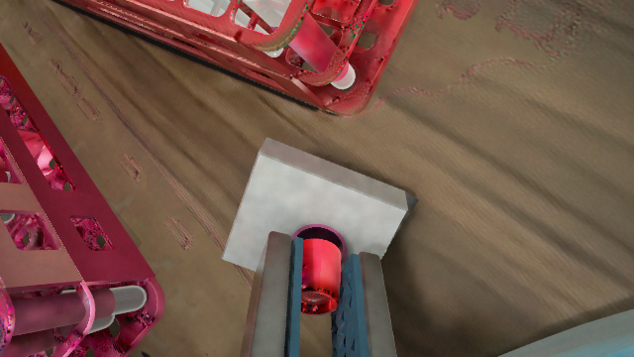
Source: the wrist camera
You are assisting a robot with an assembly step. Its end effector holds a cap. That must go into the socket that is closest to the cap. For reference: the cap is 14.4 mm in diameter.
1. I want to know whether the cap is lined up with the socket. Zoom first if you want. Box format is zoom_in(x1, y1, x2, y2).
zoom_in(190, 137, 410, 357)
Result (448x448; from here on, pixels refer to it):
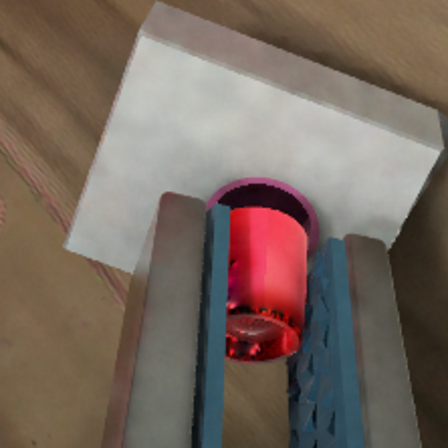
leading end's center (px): x=256, y=236
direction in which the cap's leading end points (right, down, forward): [0.05, -0.71, 0.70]
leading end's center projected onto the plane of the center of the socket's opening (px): x=264, y=189
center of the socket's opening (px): x=259, y=228
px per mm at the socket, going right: 6.3
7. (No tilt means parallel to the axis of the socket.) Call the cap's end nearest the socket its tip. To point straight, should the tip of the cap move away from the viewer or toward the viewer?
away
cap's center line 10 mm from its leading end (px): x=252, y=297
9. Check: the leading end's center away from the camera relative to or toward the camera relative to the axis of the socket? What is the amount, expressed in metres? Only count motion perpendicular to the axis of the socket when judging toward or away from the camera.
toward, 0.007 m
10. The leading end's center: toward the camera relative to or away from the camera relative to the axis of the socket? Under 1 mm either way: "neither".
toward
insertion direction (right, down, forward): [0.09, -0.41, 0.91]
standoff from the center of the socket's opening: 0.013 m
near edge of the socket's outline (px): x=267, y=184
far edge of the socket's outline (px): x=252, y=271
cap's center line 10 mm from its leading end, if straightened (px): x=249, y=278
